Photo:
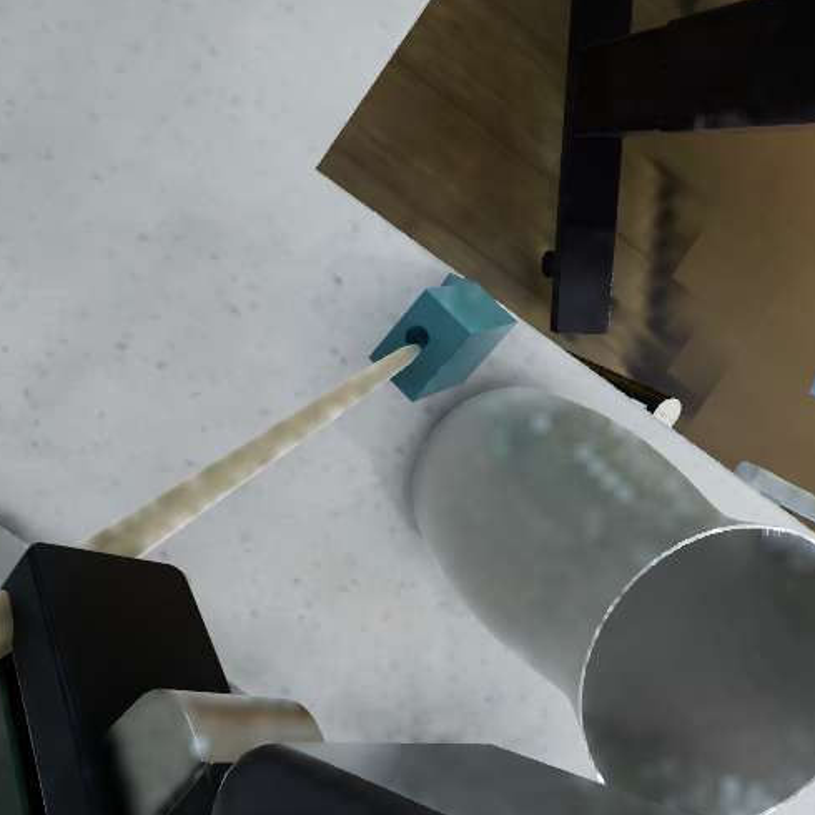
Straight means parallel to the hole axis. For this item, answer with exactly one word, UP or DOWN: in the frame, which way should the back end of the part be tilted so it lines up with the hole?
UP
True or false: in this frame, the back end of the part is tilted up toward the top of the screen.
False
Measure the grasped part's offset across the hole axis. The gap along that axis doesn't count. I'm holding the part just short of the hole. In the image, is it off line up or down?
down
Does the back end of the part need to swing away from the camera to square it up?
Yes
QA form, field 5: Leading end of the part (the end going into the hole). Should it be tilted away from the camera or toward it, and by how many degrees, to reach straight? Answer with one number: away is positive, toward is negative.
-9°
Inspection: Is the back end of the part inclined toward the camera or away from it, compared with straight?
The back end is inclined 9° toward the camera.
